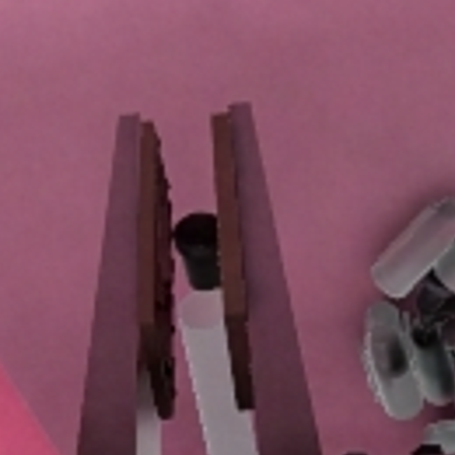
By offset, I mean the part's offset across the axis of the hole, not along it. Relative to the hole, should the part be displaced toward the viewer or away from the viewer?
Away from the viewer
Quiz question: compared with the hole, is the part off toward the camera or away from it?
Toward it
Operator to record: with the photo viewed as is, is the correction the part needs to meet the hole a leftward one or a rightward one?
Leftward
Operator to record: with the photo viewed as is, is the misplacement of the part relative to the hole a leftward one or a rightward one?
Rightward
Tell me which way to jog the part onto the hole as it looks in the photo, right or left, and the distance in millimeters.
Left, 1.6 millimeters
